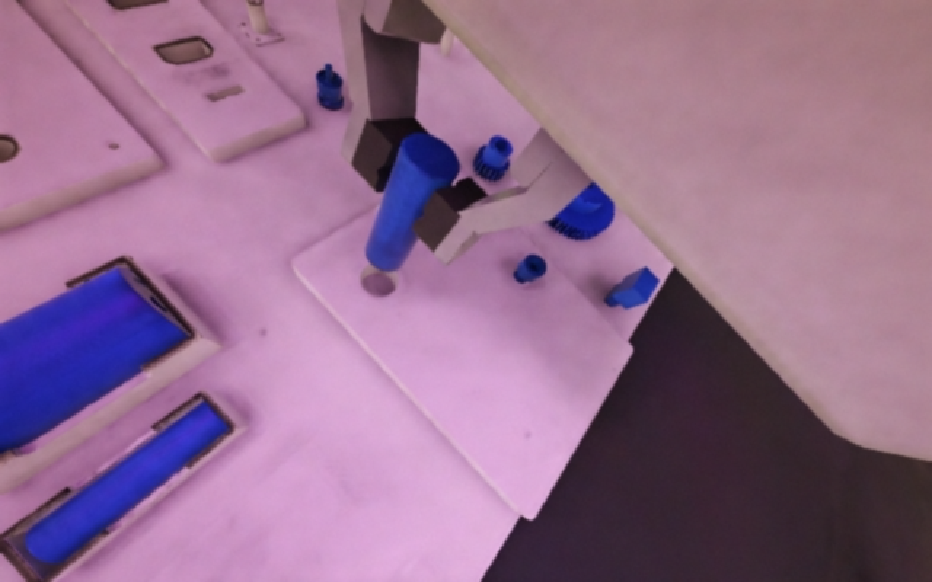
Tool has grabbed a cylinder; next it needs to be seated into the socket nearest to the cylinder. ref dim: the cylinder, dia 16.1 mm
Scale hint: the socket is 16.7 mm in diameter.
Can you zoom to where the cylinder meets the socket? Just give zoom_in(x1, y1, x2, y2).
zoom_in(270, 130, 490, 350)
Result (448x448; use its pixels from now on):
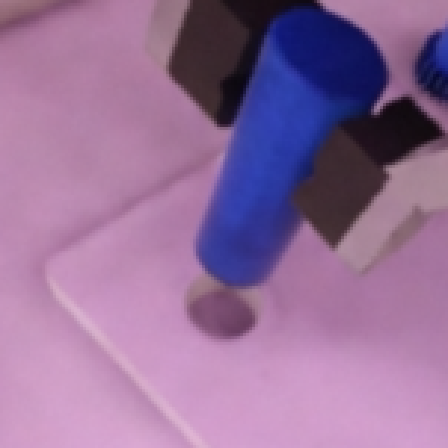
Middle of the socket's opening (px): (225, 302)
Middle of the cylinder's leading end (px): (237, 251)
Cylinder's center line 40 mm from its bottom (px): (308, 102)
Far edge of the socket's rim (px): (232, 269)
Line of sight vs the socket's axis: 21°
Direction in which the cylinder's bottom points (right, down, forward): [-0.45, 0.42, 0.79]
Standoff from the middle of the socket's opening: 26.0 mm
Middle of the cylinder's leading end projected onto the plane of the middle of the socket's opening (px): (226, 301)
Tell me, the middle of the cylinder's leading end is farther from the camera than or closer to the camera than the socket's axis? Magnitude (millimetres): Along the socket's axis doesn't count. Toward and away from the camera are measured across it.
Farther, 0.4 mm
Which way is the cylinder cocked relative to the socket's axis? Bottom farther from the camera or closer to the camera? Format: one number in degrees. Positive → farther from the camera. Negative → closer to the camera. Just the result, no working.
-8
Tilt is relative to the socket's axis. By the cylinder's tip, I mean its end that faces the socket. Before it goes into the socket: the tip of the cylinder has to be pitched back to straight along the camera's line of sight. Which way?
Away from the lens
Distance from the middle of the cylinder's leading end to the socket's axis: 0.4 mm
